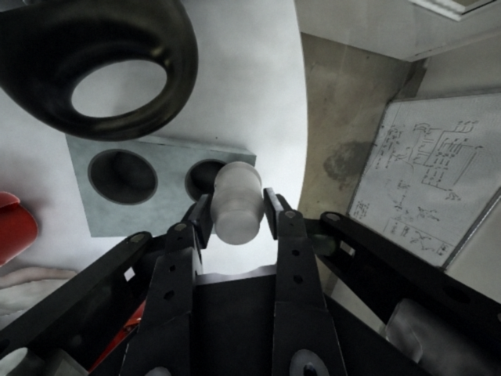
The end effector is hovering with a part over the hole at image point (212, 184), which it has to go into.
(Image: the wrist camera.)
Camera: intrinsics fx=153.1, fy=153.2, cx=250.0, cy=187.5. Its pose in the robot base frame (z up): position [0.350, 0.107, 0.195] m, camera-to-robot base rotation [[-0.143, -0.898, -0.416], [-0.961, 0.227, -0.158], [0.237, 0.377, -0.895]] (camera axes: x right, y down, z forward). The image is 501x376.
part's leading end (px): (238, 183)
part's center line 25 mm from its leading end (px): (238, 194)
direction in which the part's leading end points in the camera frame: [-0.08, -0.39, 0.92]
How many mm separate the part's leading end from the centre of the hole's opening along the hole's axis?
Unclear from this far: roughly 0 to 11 mm. A closer look would settle it.
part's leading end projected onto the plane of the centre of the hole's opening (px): (237, 182)
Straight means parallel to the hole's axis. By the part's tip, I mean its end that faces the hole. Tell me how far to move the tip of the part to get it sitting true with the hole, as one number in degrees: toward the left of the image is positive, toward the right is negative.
9°
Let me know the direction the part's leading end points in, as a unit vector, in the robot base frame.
[-0.02, -0.16, -0.99]
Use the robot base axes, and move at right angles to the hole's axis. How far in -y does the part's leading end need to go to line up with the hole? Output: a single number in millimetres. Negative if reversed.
-25
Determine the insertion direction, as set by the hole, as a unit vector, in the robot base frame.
[0.00, 0.00, -1.00]
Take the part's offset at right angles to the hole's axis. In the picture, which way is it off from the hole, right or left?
right
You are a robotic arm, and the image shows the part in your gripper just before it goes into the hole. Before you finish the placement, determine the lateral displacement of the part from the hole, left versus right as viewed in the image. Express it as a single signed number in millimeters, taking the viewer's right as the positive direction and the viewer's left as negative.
+25 mm
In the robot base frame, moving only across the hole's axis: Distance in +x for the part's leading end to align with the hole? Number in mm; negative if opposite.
4
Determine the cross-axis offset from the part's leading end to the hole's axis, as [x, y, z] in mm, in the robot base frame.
[3.6, 25.3, 0.0]
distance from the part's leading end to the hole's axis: 26 mm
